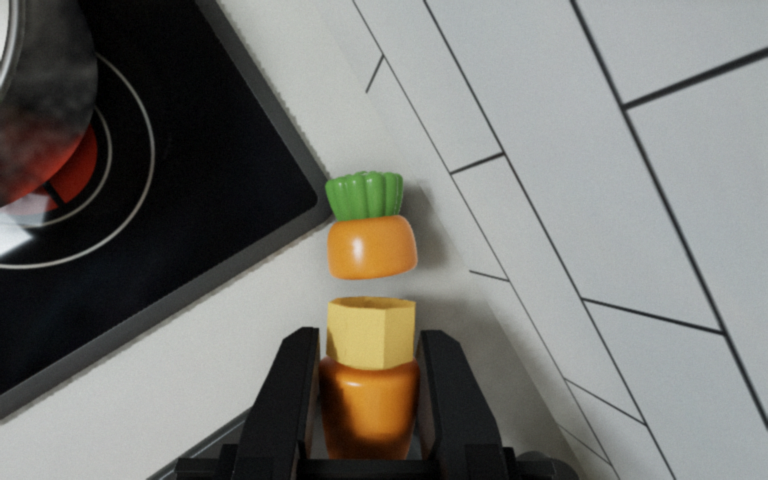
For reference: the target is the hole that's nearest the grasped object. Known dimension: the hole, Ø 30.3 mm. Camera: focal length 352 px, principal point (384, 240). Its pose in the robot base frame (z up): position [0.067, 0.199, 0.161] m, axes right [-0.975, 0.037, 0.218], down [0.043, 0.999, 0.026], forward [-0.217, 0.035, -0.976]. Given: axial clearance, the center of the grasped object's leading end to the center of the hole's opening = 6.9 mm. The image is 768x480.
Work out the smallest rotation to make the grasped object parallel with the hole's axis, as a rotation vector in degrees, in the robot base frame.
[-4, 0, 10]
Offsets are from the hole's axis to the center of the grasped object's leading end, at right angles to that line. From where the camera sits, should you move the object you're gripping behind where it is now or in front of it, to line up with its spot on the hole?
Behind
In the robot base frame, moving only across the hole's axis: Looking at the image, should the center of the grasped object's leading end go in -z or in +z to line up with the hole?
-z
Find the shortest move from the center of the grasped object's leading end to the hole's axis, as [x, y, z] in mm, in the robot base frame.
[-5.4, -0.9, -22.2]
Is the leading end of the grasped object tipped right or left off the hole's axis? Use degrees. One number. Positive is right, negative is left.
9
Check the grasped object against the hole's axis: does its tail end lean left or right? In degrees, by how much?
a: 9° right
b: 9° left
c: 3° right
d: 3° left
b
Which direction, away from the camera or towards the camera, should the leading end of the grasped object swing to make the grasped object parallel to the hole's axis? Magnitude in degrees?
5° towards
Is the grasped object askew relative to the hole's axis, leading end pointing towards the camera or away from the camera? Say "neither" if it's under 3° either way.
away
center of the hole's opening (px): (374, 271)
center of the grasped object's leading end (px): (373, 302)
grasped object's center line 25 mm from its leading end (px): (370, 374)
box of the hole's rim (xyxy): [336, 265, 411, 279]
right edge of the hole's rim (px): (410, 267)
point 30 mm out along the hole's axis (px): (381, 342)
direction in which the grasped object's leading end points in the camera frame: [0.04, -1.00, 0.03]
